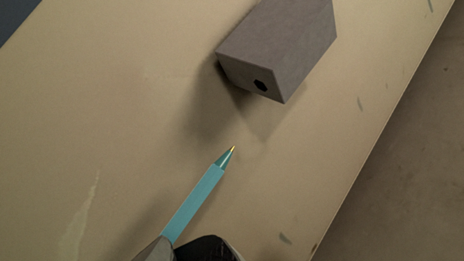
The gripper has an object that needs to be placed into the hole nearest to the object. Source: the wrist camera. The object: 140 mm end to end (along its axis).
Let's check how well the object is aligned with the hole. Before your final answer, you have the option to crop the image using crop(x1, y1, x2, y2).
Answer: crop(160, 60, 320, 220)
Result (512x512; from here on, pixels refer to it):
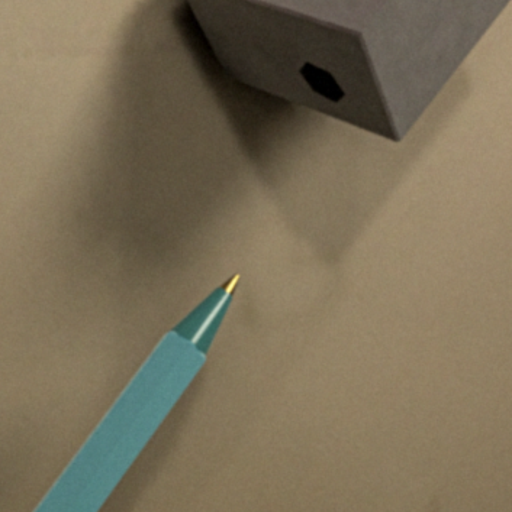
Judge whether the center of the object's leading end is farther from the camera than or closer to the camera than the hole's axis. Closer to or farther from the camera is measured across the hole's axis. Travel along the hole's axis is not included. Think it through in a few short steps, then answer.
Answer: Leading end at [237, 275], hole at [321, 82]
Gap along the axis ≈ 32.4 mm
Pushed straight in, it lands at [357, 125]
Its miss has a component of 10.4 px farther from the camera
Scale that way ≈ 2.63 px/mm
Offset = 10.4 / 2.63 = 4.0 mm
Answer: Farther
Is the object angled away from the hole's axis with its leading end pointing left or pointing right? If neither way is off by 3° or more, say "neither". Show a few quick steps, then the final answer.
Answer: Leading end at [237, 275]
30 mm back along its center line: [121, 434]
If it were straight, that would be at [113, 430]
The difference has a component of 8.1 px right
At about 6.86 px/mm, that's 8.1 / 6.86 = 1.2 mm
Its tail end leans asin(1.2 / 30) = 2° that way, so its leading end points left
Answer: neither
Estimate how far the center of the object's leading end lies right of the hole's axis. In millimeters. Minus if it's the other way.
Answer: 8.8
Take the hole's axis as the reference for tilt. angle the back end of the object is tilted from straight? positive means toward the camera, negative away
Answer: +4°
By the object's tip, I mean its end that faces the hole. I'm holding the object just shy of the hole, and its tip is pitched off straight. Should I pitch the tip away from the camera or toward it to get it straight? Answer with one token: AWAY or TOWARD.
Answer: TOWARD
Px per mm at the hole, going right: 6.3
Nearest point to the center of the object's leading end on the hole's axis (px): [196, 234]
